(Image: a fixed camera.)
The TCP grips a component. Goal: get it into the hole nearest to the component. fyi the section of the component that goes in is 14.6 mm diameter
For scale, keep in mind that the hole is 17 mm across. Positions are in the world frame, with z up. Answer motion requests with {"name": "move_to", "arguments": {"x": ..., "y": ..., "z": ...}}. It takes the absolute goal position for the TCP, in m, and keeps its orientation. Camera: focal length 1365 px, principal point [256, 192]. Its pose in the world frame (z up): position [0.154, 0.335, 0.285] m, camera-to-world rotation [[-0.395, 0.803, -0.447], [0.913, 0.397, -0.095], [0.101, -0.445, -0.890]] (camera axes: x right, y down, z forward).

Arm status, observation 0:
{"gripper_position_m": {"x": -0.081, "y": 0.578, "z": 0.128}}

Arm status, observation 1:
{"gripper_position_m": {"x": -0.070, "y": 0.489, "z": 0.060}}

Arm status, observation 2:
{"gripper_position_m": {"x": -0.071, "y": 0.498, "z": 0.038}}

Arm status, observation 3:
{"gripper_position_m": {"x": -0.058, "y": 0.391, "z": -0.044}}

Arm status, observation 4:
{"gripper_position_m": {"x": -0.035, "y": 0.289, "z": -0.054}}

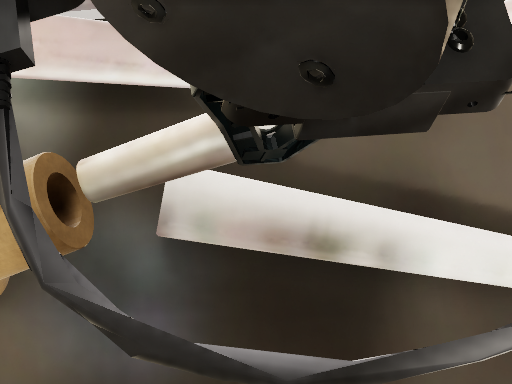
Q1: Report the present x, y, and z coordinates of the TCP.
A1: {"x": -0.035, "y": 0.289, "z": -0.054}
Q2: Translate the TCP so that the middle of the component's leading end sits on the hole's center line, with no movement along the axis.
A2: {"name": "move_to", "arguments": {"x": -0.031, "y": 0.290, "z": -0.052}}
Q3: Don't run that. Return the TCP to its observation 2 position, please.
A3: {"name": "move_to", "arguments": {"x": -0.071, "y": 0.498, "z": 0.038}}
